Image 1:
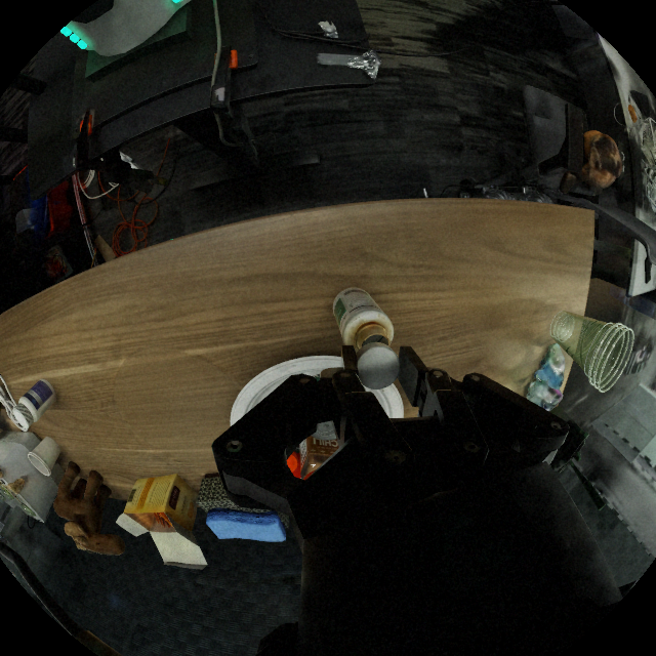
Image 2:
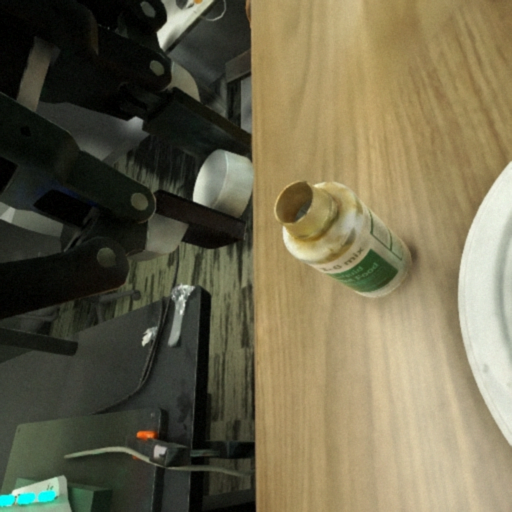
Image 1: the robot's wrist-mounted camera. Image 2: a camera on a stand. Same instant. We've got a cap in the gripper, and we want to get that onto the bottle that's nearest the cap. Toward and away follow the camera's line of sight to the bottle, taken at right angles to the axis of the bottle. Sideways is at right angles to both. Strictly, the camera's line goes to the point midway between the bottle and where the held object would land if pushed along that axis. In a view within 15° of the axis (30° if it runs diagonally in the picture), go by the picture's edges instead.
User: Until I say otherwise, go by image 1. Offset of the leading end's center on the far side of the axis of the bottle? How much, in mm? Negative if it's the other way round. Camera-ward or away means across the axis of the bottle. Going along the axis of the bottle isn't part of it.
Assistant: -8.8
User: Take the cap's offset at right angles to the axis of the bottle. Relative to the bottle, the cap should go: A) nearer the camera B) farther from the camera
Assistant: B
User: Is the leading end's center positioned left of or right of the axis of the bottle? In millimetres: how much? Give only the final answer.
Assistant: left, 5.8 mm
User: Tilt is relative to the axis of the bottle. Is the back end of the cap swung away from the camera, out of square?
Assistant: No
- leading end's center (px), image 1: (374, 363)
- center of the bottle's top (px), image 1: (375, 347)
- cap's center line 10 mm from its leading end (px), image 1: (378, 368)
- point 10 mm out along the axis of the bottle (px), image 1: (379, 353)
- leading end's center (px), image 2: (234, 192)
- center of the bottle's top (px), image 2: (293, 202)
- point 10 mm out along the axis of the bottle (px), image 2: (280, 192)
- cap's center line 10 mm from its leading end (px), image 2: (211, 184)
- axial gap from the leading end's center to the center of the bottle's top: 31.7 mm
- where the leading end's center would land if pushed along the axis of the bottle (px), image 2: (283, 223)
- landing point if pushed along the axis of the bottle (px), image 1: (363, 341)
